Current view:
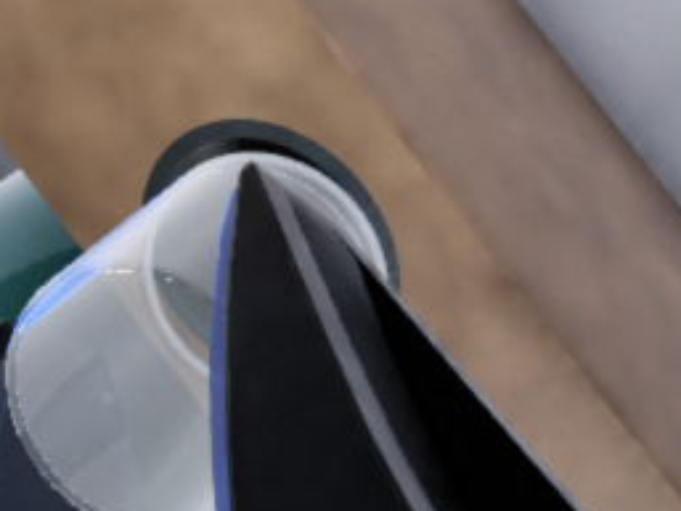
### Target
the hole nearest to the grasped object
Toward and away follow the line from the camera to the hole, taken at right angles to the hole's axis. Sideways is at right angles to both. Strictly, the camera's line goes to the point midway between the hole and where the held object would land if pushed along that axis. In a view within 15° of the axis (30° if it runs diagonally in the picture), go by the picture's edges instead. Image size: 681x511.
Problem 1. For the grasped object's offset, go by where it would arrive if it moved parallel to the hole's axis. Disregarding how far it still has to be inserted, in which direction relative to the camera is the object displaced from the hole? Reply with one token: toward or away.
toward

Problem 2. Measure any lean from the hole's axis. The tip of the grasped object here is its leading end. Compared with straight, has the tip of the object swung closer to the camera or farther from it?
farther

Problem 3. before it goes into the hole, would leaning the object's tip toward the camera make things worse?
no
